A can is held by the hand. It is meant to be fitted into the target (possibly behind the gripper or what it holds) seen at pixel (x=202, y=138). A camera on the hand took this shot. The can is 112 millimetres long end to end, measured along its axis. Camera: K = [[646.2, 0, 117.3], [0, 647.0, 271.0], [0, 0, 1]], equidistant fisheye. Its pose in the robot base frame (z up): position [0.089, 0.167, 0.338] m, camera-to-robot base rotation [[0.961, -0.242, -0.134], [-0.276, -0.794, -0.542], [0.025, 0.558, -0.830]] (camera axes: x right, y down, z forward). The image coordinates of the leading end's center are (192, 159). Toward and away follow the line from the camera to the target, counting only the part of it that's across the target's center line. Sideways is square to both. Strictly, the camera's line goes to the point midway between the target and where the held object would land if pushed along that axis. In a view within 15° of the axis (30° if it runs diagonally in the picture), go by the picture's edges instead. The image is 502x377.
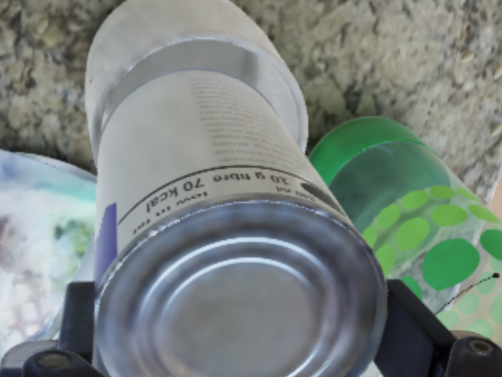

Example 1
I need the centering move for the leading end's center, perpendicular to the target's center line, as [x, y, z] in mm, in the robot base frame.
[6.1, 4.0, 0.0]

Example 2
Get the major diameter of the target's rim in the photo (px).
203

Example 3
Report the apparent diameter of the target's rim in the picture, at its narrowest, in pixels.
185

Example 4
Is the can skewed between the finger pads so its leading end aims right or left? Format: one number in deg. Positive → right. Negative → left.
0

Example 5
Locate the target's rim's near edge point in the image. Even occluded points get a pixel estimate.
(169, 44)

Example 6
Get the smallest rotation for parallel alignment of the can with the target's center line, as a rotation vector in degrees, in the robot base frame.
[2, 0, 0]

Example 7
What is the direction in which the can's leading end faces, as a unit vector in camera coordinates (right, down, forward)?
[-0.01, -0.53, 0.85]

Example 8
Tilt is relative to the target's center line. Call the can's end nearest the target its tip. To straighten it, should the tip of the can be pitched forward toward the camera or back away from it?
The tip should be pitched forward toward the camera.

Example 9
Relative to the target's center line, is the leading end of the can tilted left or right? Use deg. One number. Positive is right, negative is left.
0

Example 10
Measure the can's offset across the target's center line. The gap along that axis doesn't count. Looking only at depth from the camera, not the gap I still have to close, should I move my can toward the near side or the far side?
Toward the near side.

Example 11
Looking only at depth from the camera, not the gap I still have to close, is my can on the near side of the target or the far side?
It's on the far side.

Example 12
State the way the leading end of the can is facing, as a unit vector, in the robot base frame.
[0.01, -0.03, -1.00]

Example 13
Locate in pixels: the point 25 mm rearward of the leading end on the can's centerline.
(200, 186)

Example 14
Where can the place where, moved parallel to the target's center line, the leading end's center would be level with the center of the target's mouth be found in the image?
(190, 151)
